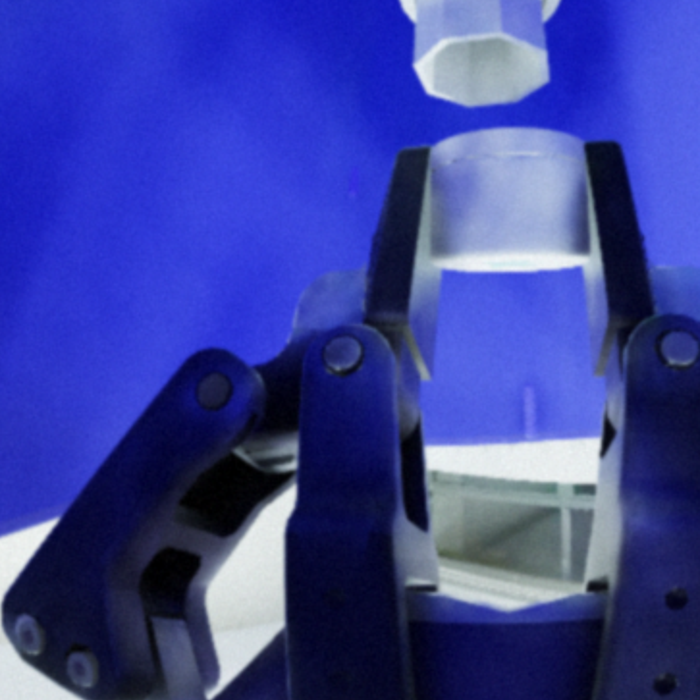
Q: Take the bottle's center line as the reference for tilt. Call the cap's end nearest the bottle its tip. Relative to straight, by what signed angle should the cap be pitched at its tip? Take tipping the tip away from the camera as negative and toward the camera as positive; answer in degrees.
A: -6°
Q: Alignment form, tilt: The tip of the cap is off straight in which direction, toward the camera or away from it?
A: The tip is off straight by 6° toward the camera.
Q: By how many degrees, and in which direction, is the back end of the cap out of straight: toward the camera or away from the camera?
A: 6°, away from the camera
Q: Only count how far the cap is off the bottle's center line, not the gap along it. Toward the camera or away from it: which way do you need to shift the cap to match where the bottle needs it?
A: Toward
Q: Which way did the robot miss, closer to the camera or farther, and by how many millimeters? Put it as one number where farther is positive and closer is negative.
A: +10.8 mm
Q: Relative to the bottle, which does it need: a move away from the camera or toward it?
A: toward
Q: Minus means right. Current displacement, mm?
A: -4.0 mm
